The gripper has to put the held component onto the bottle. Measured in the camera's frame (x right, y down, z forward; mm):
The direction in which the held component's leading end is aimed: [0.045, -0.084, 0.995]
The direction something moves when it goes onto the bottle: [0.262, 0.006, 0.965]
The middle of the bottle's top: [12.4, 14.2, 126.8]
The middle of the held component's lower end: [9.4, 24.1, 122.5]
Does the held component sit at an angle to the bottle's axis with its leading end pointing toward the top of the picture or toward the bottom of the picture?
Up

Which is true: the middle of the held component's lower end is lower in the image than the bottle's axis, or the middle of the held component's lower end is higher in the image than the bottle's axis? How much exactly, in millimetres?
10 mm lower

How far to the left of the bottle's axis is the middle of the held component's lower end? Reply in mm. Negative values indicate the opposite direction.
2

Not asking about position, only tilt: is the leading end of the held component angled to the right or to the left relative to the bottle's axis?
Left
